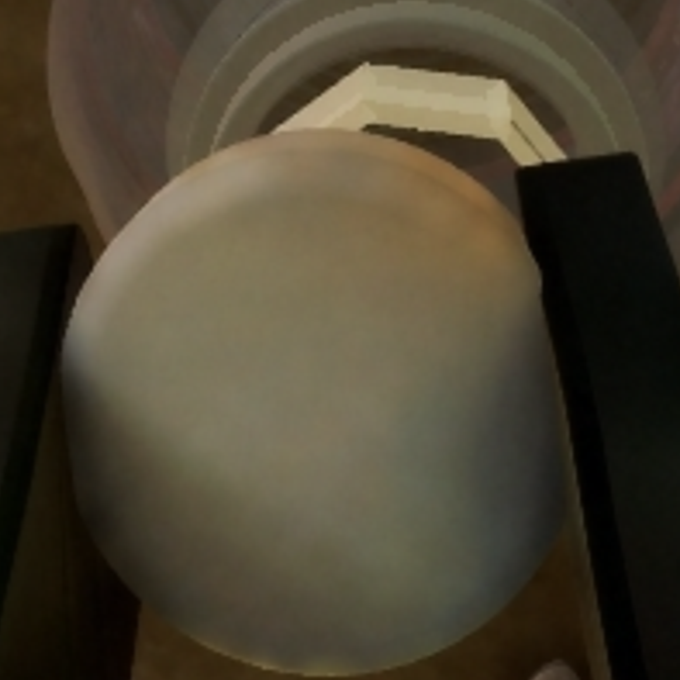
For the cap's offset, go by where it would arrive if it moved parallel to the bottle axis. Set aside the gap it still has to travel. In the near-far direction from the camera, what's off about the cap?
It's too far from the camera.

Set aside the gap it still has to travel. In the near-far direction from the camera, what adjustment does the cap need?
Move it nearer the camera.

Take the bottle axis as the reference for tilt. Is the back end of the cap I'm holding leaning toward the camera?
Yes.

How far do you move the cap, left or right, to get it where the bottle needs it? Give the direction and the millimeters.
5 mm right

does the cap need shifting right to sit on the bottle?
yes

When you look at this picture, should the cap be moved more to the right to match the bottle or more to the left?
right
